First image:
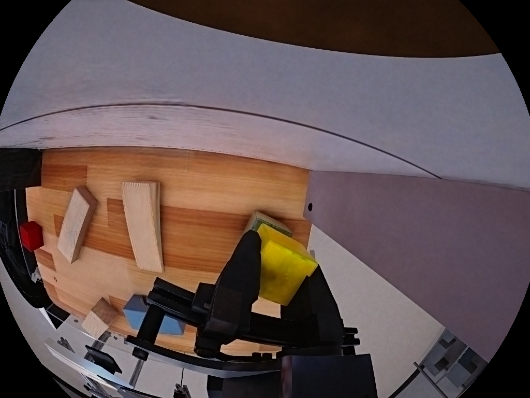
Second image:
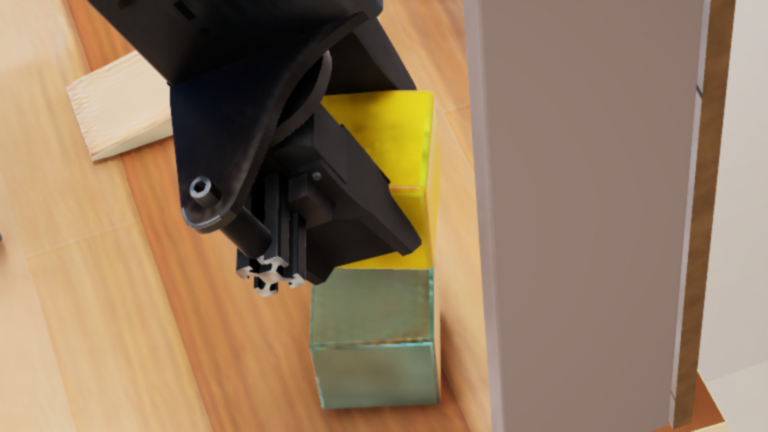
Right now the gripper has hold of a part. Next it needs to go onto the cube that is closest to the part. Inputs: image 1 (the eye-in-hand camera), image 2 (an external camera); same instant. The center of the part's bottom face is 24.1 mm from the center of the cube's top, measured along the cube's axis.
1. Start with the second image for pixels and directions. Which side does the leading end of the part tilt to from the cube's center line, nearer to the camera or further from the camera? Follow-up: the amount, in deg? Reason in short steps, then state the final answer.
Leading end at x=374, y=219
20 mm back along its center line: x=366, y=164
If it were straight, that would be at x=366, y=164
The difference has a component of 0.2 px nearer to the camera
At about 3.55 px/mm, that's 0.2 / 3.55 = 0.1 mm
Its rear end leans asin(0.1 / 20) = 0° that way
=> 0 deg

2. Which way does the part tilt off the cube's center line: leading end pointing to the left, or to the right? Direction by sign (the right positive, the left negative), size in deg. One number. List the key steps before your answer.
Leading end at x=374, y=219
20 mm back along its center line: x=366, y=164
If it were straight, that would be at x=366, y=164
The difference has a component of 0.1 px to the left
At about 4.59 px/mm, that's 0.1 / 4.59 = 0.0 mm
Its rear end leans asin(0.0 / 20) = 0° that way
=> 0

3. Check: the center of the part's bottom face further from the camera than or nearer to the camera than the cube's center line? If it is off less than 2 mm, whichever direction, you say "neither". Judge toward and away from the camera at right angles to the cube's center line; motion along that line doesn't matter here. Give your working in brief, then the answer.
The second image: leading end at x=374, y=219, cube at x=371, y=291
The first image: leading end at x=270, y=253, cube at x=266, y=243
Let g be the gap along the axis, d the offset away from the second image's camera, and s the offset to the right in the second image
s ≈ 2.9 mm
In the second image it looks 16.0 mm out along the axis: 0.58 g + 0.82 d = 16.0
In the first image it looks 6.0 mm out along the axis: 0.4 g - 0.57 d - 0.72 s = 6.0
Solving: g = 23.9 mm, d = 2.6 mm
=> Further

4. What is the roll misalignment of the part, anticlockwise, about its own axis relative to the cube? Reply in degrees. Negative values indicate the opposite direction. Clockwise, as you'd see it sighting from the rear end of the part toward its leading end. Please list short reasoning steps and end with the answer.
Across its leading end, its midline runs from x=310, y=218 to x=437, y=220
Matched to the cube, that would run from x=310, y=222 to x=438, y=216
So it's rolled about 4° clockwise
=> -4
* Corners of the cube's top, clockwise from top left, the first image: x=257, y=217, x=294, y=234, x=275, y=267, x=239, y=252
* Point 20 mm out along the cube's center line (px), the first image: x=271, y=255
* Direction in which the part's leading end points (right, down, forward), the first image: [-0.13, -0.15, 0.98]
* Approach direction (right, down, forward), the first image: [-0.13, -0.15, 0.98]
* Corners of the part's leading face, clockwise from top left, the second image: x=317, y=169, x=441, y=170, x=434, y=272, x=304, y=270
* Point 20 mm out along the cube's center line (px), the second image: x=364, y=241
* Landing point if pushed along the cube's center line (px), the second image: x=382, y=280
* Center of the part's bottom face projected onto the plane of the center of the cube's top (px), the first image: x=264, y=239

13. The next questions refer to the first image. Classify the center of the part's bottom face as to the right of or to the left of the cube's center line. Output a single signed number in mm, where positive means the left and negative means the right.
0.2
